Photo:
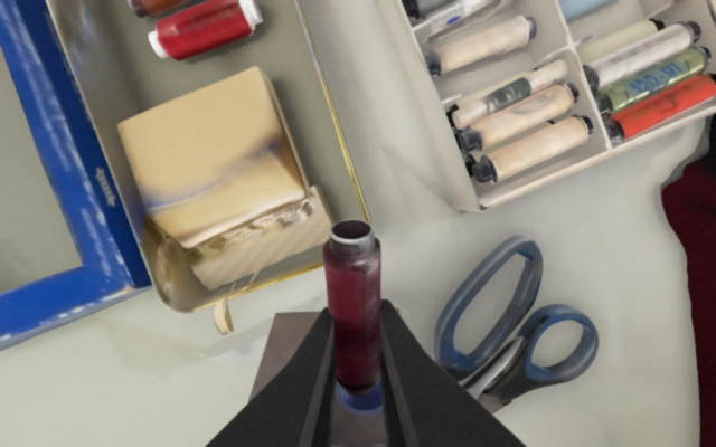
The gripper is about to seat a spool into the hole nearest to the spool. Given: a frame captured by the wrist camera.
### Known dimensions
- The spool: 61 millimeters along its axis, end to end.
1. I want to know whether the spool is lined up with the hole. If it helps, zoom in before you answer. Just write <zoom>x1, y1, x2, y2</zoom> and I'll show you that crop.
<zoom>250, 197, 500, 447</zoom>
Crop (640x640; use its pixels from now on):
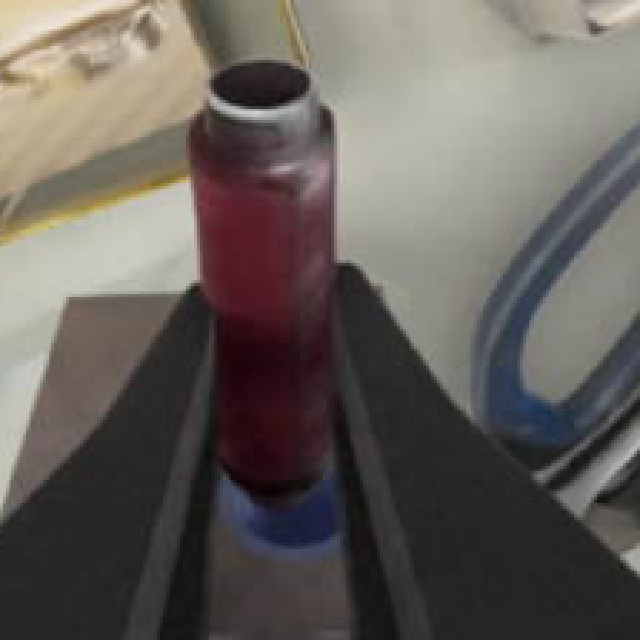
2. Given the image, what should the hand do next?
Swing the spool's tail end 4° away from the camera, pivoting on its leading end. Move the spool 2 mm right and 3 mm away from the camera. Then push it straight in.
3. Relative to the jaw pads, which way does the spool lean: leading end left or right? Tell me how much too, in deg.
1° right
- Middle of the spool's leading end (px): (278, 472)
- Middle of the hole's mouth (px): (295, 492)
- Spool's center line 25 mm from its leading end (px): (272, 335)
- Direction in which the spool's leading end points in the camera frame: [0.03, 0.88, 0.48]
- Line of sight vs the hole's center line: 41°
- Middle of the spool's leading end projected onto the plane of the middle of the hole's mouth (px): (280, 509)
